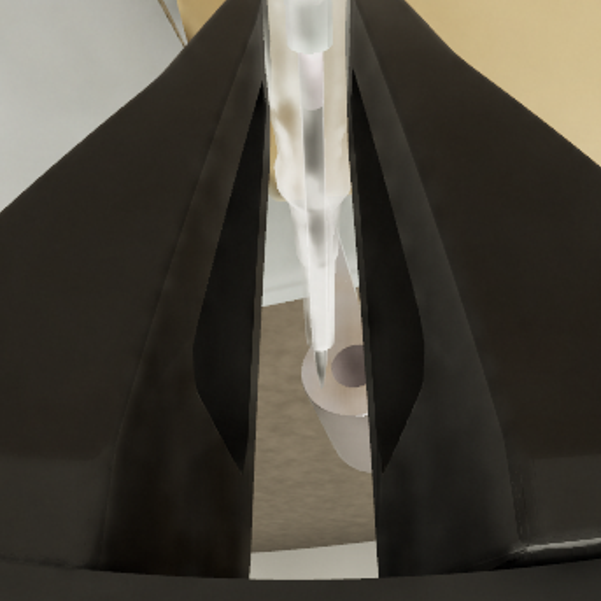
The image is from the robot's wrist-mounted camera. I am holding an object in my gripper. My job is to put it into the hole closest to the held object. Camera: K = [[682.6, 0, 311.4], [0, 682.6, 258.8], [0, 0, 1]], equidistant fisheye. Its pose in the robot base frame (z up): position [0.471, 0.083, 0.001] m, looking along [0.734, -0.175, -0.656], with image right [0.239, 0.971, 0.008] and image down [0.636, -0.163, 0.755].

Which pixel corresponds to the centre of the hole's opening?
(355,365)
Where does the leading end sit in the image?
(321,380)
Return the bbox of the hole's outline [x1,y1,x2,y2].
[331, 344, 380, 387]
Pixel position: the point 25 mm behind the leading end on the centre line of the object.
(319,316)
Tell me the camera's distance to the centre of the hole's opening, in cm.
16.4 cm
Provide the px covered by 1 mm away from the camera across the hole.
3.5
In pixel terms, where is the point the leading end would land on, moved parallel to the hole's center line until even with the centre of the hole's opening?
(326,390)
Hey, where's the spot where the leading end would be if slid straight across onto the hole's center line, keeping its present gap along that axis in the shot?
(352,355)
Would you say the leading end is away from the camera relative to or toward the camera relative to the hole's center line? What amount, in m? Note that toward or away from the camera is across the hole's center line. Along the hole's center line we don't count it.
Toward, 0.0032 m
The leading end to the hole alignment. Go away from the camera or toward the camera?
Away
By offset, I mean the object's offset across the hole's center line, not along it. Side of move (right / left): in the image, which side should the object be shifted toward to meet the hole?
Right
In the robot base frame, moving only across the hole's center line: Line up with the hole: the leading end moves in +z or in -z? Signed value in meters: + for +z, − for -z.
-0.0057
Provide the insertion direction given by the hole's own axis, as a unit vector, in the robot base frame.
[1.00, 0.00, 0.00]
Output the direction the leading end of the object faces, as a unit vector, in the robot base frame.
[0.98, -0.21, 0.01]
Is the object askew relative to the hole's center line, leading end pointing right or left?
Left
